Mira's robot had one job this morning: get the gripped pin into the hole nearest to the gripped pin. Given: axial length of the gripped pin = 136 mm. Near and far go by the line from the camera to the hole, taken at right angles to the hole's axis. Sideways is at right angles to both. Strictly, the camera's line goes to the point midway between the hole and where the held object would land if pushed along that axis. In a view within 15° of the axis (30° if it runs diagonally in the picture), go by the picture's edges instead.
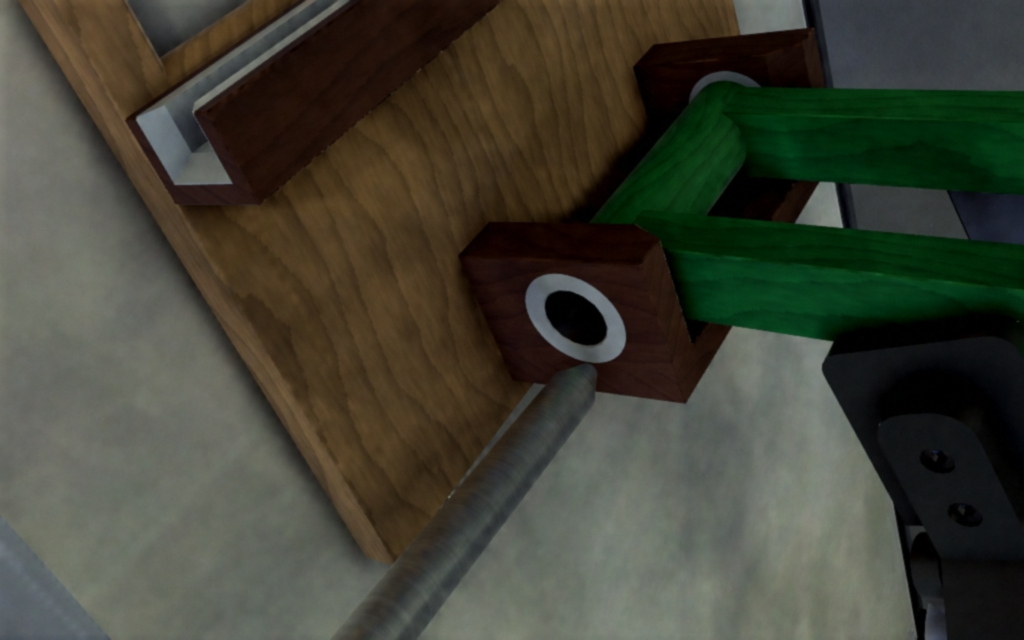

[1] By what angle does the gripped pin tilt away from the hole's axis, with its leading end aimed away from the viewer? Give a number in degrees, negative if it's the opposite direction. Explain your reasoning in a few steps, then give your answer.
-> If it were straight, the gripped pin would be seen about 54° from end-on
It's seen about 38° from end-on
Its rear end leans 54 - 38 = 16° toward the viewer, so its leading end points away from the viewer
Answer: 16

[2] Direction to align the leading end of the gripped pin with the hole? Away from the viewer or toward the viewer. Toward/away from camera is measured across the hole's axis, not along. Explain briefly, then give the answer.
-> Leading end at x=588, y=371, hole at x=575, y=318
Gap along the axis ≈ 3.2 mm
Pushed straight in, it lands at x=596, y=360
Its miss has a component of 21.0 px away from the viewer
Scale that way ≈ 3.26 px/mm
Offset = 21.0 / 3.26 = 6.4 mm
Answer: Toward

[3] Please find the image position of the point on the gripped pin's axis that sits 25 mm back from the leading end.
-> x=531, y=442

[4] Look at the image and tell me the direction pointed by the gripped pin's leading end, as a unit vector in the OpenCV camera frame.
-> [0.45, -0.44, 0.78]

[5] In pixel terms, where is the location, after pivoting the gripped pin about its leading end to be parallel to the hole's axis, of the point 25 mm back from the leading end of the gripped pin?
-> x=521, y=465
